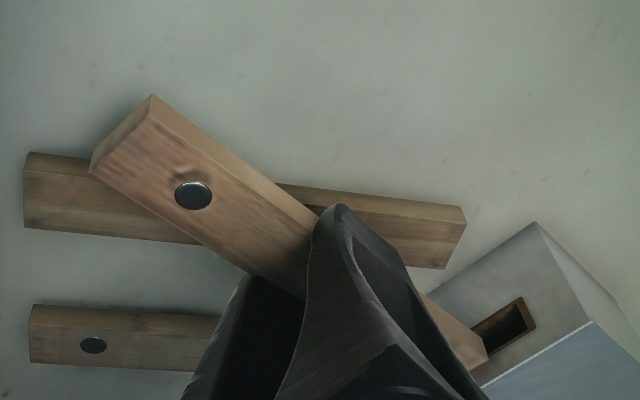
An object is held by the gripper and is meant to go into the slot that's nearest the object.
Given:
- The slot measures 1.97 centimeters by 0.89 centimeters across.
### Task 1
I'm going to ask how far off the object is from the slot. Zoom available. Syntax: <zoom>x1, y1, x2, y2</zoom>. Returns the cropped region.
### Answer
<zoom>330, 170, 560, 400</zoom>
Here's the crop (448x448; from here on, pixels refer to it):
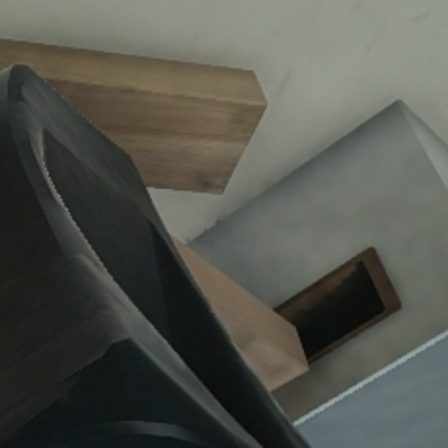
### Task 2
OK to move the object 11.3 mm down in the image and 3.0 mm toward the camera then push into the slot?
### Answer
No. That move goes the wrong way. Roll the object 3 degrees counterclockwise, as seen from its back end. Move the object 11.3 mm up in the image and 3.0 mm toward the camera. Then push it straight in.
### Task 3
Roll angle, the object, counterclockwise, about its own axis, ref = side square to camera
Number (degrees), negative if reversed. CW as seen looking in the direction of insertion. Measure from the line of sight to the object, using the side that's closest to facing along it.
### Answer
-34
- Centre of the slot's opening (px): [313, 322]
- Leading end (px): [249, 378]
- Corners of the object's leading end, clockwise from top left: [192, 385], [296, 326], [311, 370], [203, 430]
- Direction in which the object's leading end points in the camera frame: [0.68, 0.51, 0.53]
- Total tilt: 0 degrees
